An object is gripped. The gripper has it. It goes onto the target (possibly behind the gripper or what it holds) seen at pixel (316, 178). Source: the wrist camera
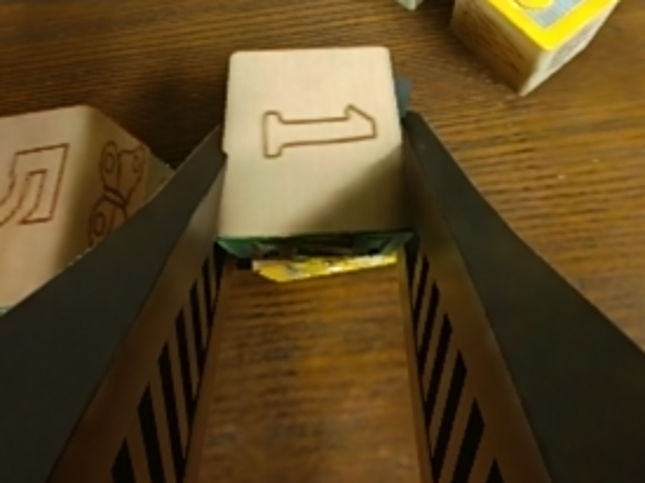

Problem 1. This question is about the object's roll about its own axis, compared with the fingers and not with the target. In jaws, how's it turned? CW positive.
-2°
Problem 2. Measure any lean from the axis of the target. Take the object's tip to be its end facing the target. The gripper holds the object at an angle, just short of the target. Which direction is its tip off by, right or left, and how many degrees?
Left, 6 degrees
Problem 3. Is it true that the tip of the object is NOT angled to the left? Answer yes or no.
no
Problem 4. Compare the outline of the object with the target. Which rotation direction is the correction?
Counterclockwise
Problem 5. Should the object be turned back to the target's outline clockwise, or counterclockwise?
counterclockwise
